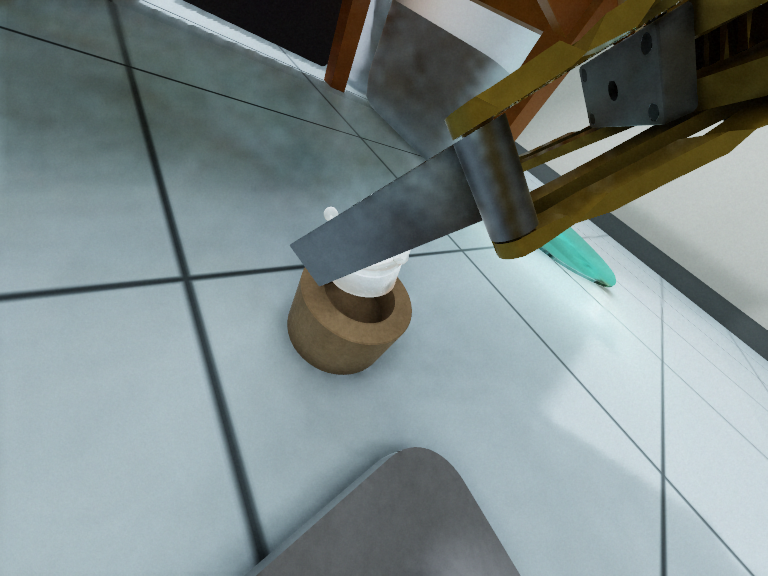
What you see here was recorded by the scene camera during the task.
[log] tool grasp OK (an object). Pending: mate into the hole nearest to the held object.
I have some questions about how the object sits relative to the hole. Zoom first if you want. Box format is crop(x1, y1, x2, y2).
crop(280, 230, 420, 370)
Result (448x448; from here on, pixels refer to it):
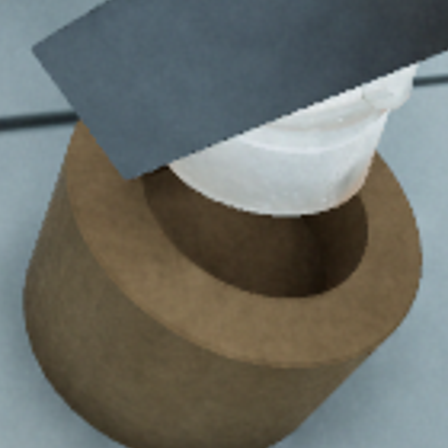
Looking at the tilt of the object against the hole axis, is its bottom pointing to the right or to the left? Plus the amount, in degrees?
Right, 14°
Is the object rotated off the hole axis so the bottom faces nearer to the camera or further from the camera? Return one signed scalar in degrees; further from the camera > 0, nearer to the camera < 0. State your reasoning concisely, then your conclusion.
Bottom at (264, 143)
10 mm back along its center line: (275, 98)
If it were straight, that would be at (286, 106)
The difference has a component of 2.1 px further from the camera
At about 3.55 px/mm, that's 2.1 / 3.55 = 0.6 mm
Its rear end leans asin(0.6 / 10) = 3° that way, so its bottom points nearer to the camera
=> -3
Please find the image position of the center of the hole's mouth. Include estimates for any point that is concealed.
(261, 194)
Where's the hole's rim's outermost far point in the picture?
(299, 128)
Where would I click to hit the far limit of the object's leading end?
(297, 94)
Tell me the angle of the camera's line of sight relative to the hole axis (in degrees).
46°
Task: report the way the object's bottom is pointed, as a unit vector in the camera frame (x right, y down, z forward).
[-0.23, 0.76, 0.61]
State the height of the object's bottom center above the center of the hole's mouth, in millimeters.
9.5 mm
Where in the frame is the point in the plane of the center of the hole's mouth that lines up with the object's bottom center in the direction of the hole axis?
(245, 176)
